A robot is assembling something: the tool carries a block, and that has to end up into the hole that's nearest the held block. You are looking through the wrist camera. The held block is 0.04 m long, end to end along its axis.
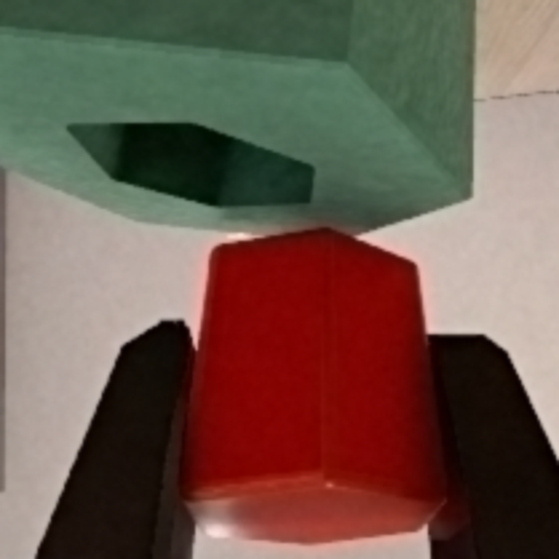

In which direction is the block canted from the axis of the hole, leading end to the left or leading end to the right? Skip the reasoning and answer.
left

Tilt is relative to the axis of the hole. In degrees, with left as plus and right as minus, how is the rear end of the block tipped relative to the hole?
-4°

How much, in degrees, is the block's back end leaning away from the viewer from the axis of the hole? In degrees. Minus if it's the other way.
-19

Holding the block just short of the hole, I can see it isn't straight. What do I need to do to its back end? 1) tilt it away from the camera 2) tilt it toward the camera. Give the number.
1

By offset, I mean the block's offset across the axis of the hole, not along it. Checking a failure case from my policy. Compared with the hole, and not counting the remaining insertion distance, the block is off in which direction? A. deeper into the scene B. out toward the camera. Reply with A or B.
A

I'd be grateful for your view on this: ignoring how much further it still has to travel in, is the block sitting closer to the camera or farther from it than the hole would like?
farther

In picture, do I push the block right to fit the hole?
No
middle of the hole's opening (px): (204, 172)
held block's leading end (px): (316, 281)
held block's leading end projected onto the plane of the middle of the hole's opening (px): (324, 219)
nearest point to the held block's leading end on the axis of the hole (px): (189, 243)
